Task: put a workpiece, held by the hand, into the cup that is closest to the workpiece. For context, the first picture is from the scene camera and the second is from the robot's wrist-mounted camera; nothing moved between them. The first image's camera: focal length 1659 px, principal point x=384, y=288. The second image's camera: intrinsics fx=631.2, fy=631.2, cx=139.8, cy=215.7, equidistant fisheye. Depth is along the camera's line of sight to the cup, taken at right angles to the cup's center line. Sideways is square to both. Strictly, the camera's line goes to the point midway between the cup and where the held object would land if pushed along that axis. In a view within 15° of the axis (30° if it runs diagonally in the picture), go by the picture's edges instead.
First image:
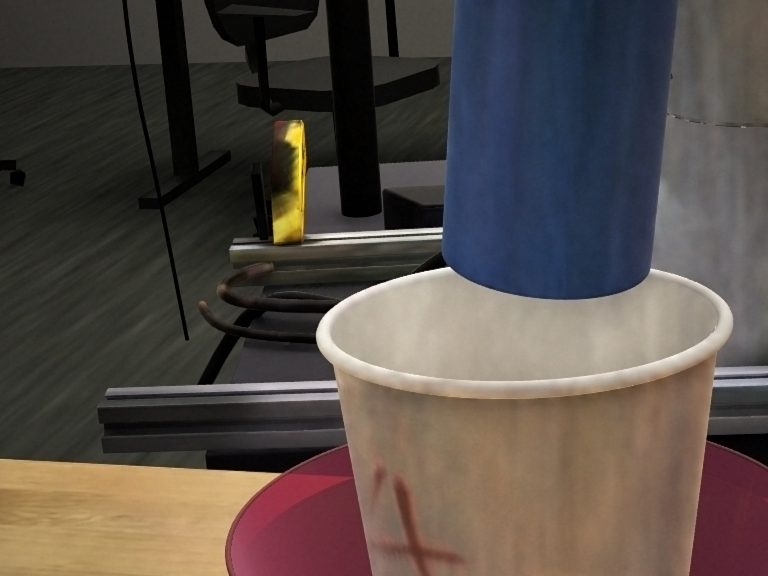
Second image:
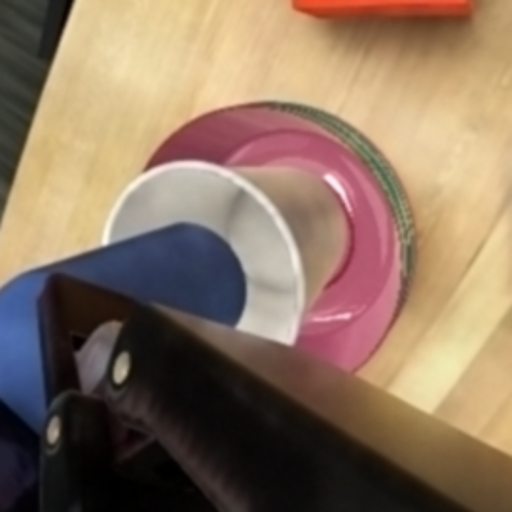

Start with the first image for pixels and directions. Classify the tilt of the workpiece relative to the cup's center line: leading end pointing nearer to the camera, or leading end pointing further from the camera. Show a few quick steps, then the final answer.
Leading end at x=545, y=261
30 mm back along its center line: x=560, y=110
If it were straight, that would be at x=542, y=106
The difference has a component of 2.7 px nearer to the camera
At about 1.06 px/mm, that's 2.7 / 1.06 = 2.5 mm
Its back end leans asin(2.5 / 30) = 5° that way, so its leading end points further from the camera
Answer: Further
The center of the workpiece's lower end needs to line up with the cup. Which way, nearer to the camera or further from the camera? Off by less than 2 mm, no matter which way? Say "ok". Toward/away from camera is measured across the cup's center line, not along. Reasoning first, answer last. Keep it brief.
The first image: leading end at x=545, y=261, cup at x=522, y=314
The second image: leading end at x=187, y=285, cup at x=193, y=284
Let g be the gap along the axis, d the offset away from the first image's camera, and s the offset to the right in the first image
s ≈ 4.7 mm
In the first image it looks 10.2 mm out along the axis: 0.95 g + 0.31 d = 10.2
In the second image it looks -0.5 mm across the axis (down is positive): -0.78 d - 0.62 s = -0.5
Solving: g = 11.7 mm, d = -3.1 mm
Answer: Further
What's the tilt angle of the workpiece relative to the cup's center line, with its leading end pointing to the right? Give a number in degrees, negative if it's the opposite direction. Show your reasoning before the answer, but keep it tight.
Leading end at x=545, y=261
30 mm back along its center line: x=560, y=110
If it were straight, that would be at x=542, y=106
The difference has a component of 17.9 px to the right
At about 5.43 px/mm, that's 17.9 / 5.43 = 3.3 mm
Its back end leans asin(3.3 / 30) = 6° that way, so its leading end points to the left
Answer: -6
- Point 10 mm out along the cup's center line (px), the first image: x=521, y=265
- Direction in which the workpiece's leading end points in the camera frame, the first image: [-0.05, 0.92, 0.38]
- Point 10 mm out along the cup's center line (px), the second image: x=177, y=292
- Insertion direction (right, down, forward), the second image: [0.55, -0.18, 0.81]
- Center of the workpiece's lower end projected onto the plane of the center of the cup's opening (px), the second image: x=205, y=275
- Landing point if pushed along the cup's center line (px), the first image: x=547, y=319
